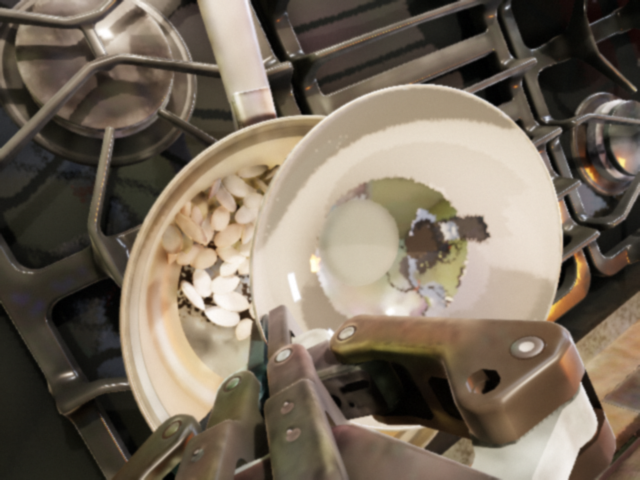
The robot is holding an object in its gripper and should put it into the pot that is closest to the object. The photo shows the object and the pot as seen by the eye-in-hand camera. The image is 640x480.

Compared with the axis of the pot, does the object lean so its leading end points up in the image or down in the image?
Up
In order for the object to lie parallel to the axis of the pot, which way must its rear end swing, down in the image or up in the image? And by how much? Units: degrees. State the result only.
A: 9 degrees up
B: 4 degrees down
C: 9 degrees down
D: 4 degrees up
A
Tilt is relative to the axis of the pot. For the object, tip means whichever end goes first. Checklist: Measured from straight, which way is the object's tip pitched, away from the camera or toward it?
The tip is pitched 3° away from the camera.
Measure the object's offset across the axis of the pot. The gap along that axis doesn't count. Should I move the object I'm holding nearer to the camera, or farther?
I should move it nearer.
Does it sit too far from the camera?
Yes.
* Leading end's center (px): [358, 243]
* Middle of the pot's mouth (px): [329, 307]
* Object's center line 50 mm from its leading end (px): [412, 261]
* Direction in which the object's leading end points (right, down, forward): [-0.31, -0.13, 0.94]
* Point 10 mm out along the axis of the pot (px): [338, 309]
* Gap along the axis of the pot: 6.3 mm
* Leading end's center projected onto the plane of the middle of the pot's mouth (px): [352, 243]
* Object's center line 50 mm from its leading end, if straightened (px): [421, 241]
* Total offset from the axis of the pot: 32.5 mm
